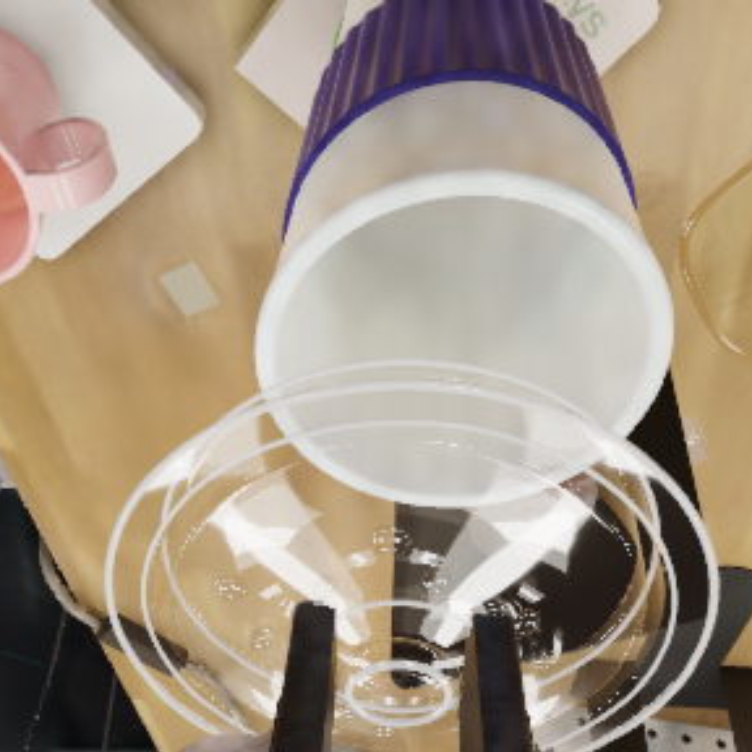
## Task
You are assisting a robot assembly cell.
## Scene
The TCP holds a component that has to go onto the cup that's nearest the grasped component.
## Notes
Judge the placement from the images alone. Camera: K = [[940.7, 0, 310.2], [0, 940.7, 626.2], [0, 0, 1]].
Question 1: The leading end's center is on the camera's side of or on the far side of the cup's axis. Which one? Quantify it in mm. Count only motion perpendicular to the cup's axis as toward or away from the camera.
Camera's side, 14 mm
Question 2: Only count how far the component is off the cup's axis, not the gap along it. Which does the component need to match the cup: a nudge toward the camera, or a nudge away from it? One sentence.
It needs a nudge away from the camera.
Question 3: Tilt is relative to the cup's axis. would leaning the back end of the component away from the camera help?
yes
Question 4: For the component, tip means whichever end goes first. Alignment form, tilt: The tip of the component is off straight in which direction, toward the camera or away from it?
The tip is off straight by 5° away from the camera.
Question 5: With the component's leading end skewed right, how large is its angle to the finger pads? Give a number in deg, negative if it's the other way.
0
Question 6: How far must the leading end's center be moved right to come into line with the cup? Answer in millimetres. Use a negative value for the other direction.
10
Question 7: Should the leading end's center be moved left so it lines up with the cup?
No
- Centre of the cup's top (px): (457, 371)
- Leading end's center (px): (403, 565)
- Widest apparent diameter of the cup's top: 420 px
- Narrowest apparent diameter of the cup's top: 331 px
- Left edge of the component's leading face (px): (166, 566)
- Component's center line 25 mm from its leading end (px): (398, 684)
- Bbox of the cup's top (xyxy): [255, 176, 673, 510]
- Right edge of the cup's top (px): (671, 364)
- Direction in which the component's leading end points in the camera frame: [0.09, -0.76, 0.64]
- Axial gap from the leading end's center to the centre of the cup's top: 66 mm
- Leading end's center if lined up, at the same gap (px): (463, 614)
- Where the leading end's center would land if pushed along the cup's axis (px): (408, 319)
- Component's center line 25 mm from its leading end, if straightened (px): (400, 692)
